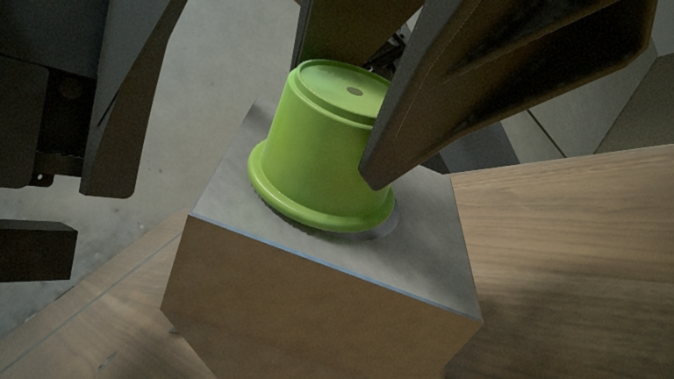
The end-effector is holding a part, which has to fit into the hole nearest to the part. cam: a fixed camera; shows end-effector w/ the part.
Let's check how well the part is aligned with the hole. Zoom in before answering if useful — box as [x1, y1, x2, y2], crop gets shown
[210, 60, 490, 340]
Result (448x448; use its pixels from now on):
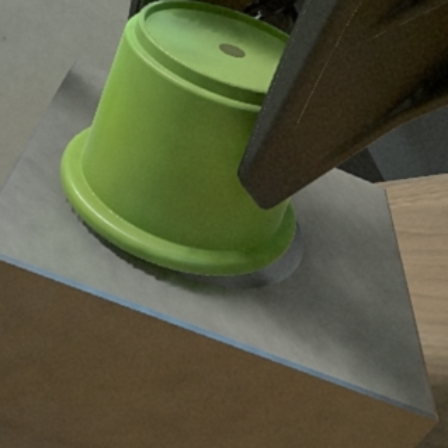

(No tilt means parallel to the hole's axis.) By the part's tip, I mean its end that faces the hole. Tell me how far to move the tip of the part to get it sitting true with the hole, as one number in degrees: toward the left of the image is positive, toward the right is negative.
5°

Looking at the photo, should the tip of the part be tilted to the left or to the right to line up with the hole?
To the left.

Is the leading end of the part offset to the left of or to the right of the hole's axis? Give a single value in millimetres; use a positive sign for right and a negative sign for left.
-3

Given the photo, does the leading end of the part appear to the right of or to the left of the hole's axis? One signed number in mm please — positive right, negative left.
-3

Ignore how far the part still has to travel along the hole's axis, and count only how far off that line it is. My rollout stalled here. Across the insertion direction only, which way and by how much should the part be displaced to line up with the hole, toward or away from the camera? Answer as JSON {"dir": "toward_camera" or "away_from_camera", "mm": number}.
{"dir": "away_from_camera", "mm": 4}

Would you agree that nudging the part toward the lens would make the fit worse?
Yes
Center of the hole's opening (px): (194, 200)
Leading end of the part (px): (179, 194)
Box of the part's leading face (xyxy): [59, 128, 292, 277]
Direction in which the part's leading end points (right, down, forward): [-0.31, 0.78, 0.54]
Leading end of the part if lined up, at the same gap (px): (198, 192)
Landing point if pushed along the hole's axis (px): (175, 203)
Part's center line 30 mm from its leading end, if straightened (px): (238, 74)
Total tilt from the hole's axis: 5 deg
